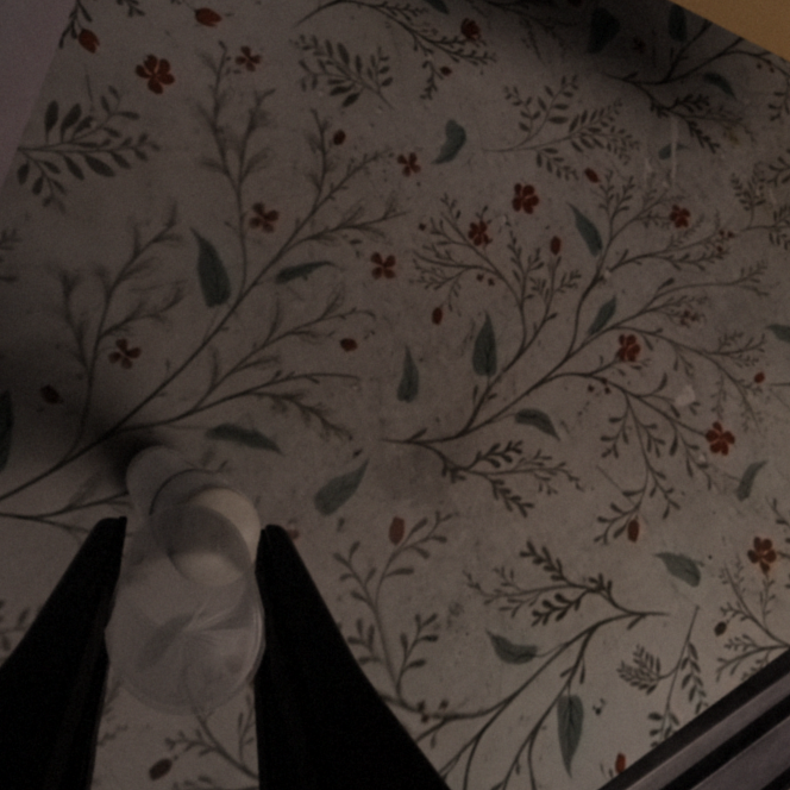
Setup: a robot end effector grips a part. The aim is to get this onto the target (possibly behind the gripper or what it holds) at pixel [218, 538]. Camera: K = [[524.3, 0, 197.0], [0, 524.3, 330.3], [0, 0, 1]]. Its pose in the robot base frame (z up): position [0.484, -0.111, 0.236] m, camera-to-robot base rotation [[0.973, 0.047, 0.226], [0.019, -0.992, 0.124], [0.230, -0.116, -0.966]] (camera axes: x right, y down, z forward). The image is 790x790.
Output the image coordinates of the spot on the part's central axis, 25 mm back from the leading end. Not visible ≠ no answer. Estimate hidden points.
(185, 634)
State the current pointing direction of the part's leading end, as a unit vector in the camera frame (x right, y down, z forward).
[-0.01, 0.05, 1.00]
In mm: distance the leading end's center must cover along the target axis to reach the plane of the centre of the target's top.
12.5 mm
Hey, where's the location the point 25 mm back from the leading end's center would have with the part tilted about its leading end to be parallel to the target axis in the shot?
(220, 620)
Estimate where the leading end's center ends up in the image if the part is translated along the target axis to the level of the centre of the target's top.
(175, 551)
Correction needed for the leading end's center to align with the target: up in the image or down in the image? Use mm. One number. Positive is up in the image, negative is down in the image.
2.0
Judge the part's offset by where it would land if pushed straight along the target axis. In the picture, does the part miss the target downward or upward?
It misses downward in the picture.
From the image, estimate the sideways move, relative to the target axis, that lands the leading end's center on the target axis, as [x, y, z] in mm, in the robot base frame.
[10.0, 2.2, 0.0]
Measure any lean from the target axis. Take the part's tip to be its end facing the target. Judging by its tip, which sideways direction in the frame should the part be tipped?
Left
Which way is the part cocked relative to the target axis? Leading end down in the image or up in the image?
up
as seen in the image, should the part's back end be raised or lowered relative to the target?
it should be raised.
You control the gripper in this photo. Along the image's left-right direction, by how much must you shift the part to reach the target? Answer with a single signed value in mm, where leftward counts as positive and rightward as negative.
-10.1 mm
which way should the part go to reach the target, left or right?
right
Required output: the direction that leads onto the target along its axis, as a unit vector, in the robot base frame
[0.00, 0.00, -1.00]
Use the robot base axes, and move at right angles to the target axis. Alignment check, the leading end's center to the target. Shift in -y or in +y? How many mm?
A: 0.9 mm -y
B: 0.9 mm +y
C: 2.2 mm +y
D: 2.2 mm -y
C
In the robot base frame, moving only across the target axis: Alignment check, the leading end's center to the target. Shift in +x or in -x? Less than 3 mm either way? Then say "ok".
+x
